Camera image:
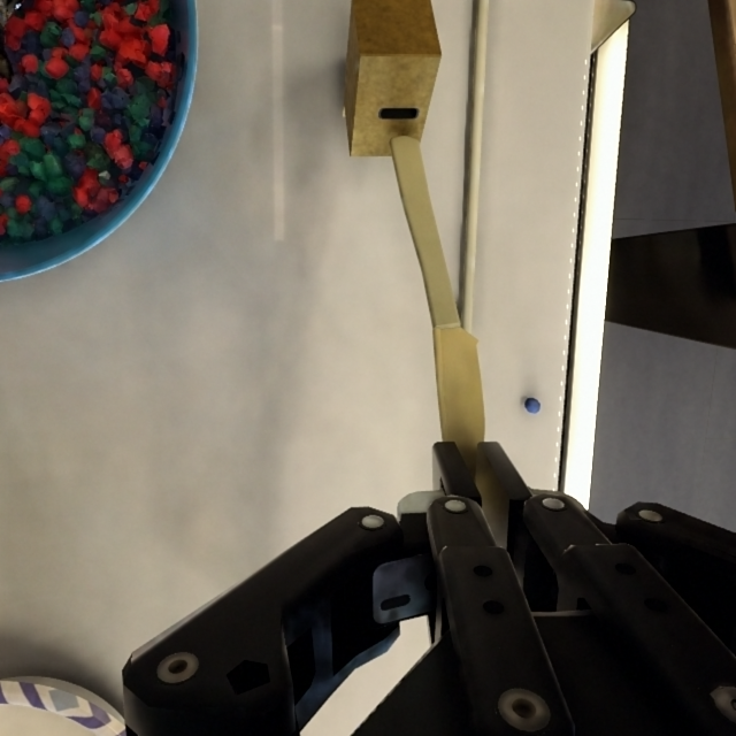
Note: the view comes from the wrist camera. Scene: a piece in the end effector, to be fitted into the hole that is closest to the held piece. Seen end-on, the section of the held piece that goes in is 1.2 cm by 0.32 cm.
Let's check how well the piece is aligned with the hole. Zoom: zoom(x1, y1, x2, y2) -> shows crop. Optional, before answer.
zoom(320, 90, 460, 230)
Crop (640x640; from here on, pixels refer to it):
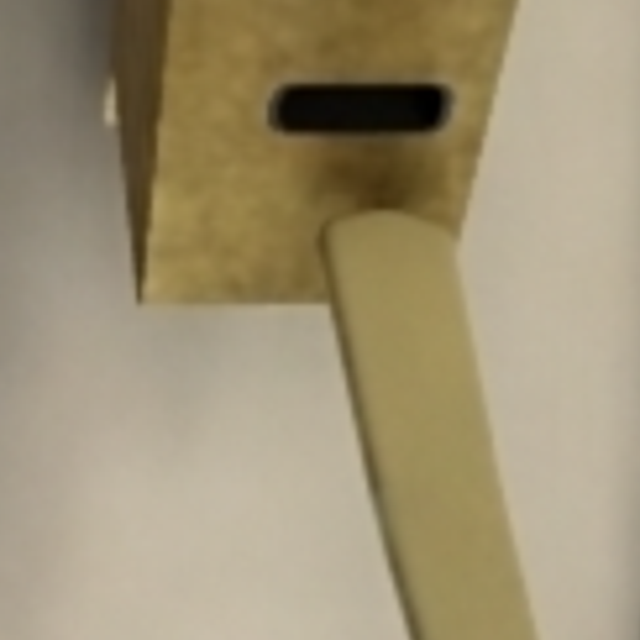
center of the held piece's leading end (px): (380, 216)
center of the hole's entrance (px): (360, 108)
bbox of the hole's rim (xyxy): [277, 85, 443, 131]
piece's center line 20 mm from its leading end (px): (412, 403)
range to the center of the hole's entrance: 23.3 cm
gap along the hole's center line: 2 mm
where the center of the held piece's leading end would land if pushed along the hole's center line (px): (377, 197)
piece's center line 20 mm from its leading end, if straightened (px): (410, 406)

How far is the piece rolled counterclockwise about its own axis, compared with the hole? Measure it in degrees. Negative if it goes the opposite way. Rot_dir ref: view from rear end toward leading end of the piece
-6.4

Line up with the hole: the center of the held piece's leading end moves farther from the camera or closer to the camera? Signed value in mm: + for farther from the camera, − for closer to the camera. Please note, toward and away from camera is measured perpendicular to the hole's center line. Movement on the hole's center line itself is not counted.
-10

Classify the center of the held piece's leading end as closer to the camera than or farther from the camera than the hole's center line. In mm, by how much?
10 mm farther

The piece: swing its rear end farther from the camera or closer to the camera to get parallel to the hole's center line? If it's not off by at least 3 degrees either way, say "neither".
neither
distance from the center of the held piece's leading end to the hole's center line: 10 mm
